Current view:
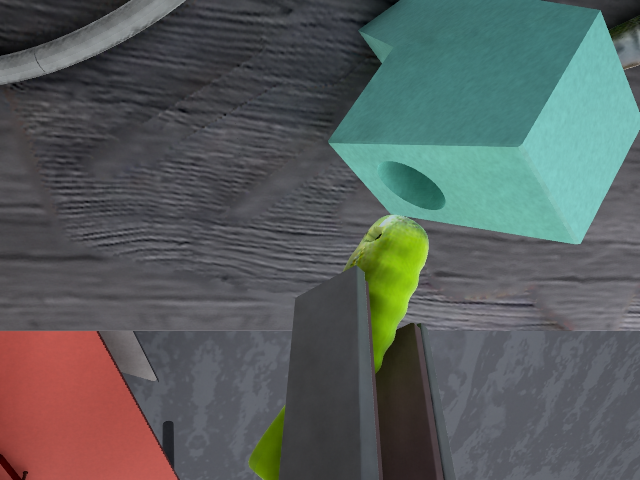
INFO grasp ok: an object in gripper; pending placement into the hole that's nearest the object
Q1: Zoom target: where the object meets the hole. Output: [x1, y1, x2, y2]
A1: [310, 110, 510, 310]
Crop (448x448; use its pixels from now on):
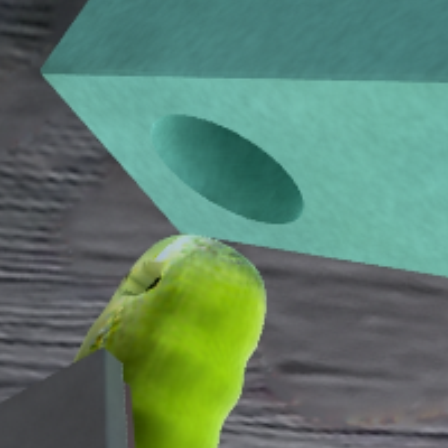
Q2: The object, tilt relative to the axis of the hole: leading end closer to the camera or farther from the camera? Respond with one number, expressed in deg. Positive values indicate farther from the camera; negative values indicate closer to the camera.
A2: -1
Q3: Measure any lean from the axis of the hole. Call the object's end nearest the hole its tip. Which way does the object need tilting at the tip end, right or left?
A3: Right
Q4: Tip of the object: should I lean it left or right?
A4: Right.
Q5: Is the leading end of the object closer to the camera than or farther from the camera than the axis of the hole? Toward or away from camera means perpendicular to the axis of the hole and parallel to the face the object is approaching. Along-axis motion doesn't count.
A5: closer
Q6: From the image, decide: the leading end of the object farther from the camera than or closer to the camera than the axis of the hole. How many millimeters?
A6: closer, 3 mm
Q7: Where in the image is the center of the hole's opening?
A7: [225, 171]
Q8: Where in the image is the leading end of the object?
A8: [219, 253]
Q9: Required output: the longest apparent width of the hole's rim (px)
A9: 173 px
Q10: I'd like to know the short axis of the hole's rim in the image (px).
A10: 72 px
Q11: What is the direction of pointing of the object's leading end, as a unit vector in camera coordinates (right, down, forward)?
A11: [0.46, -0.85, 0.25]
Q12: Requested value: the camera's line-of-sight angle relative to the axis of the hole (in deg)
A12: 66 degrees
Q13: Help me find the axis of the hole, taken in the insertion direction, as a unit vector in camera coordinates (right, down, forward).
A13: [0.54, -0.81, 0.25]
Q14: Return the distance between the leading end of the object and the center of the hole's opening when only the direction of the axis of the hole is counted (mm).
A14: 12 mm
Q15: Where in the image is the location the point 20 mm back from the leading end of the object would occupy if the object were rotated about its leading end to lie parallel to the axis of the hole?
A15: [138, 382]
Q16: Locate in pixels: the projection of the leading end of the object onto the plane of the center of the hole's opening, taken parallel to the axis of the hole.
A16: [263, 181]
